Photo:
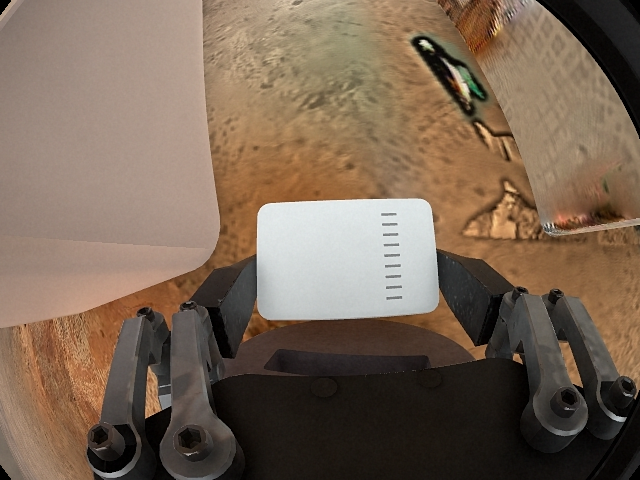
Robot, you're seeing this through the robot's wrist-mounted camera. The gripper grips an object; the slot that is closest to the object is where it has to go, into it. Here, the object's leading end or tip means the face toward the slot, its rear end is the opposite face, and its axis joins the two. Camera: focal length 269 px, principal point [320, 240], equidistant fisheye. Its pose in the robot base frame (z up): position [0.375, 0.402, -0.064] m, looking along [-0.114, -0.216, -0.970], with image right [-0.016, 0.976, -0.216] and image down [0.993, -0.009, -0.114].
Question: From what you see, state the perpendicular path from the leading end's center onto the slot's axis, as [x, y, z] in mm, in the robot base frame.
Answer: [-0.1, -0.4, -0.6]
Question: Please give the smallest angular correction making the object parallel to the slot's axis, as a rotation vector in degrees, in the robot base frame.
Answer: [-1, 15, -3]
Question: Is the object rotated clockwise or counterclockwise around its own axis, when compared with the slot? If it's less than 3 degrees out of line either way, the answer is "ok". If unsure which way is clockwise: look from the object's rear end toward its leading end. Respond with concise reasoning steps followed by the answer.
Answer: Across its leading end, its midline runs from [266, 318] to [428, 310]
Matched to the slot, that would run from [271, 316] to [432, 312]
So it's rolled about 11° counterclockwise
=> Counterclockwise
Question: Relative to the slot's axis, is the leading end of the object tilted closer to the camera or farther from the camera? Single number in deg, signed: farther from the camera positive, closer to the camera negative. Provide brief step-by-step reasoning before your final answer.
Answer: If it were straight, the object would be seen about 69° from end-on
It's seen about 84° from end-on
Its rear end leans 84 - 69 = 15° farther from the camera, so its leading end points closer to the camera
=> -15
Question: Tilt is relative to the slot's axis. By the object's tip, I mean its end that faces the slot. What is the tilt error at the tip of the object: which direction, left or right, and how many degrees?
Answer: Right, 2°
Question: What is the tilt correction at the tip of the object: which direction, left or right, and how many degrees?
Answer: Left, 2°
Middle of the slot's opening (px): [348, 365]
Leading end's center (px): [349, 316]
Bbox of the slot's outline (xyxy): [261, 348, 435, 379]
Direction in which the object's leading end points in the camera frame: [0.03, 0.98, -0.18]
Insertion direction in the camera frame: [0.03, 1.00, 0.08]
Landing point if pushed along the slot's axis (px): [349, 366]
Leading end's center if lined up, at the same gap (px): [348, 316]
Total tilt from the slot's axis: 15 degrees
